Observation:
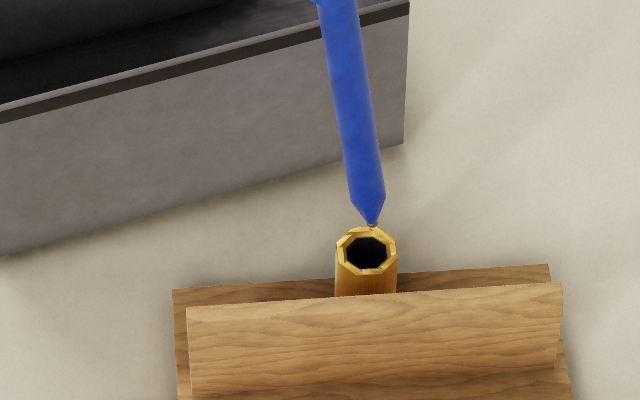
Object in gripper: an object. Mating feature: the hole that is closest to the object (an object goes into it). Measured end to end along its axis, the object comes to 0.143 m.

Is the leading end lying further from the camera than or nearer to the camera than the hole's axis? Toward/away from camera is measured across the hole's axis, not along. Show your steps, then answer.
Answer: Leading end at (373, 225), hole at (366, 250)
Gap along the axis ≈ 3.0 mm
Pushed straight in, it lands at (372, 231)
Its miss has a component of 18.9 px further from the camera
Scale that way ≈ 2.84 px/mm
Offset = 18.9 / 2.84 = 6.7 mm
Answer: further

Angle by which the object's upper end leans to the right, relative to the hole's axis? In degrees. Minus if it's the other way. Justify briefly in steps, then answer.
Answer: Leading end at (373, 225)
50 mm back along its center line: (354, 112)
If it were straight, that would be at (376, 112)
The difference has a component of 22.2 px to the left
At about 3.76 px/mm, that's 22.2 / 3.76 = 5.9 mm
Its upper end leans asin(5.9 / 50) = 7° that way, so its leading end points to the right
Answer: -7
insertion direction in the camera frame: [0.00, 0.61, 0.79]
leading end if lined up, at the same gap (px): (367, 244)
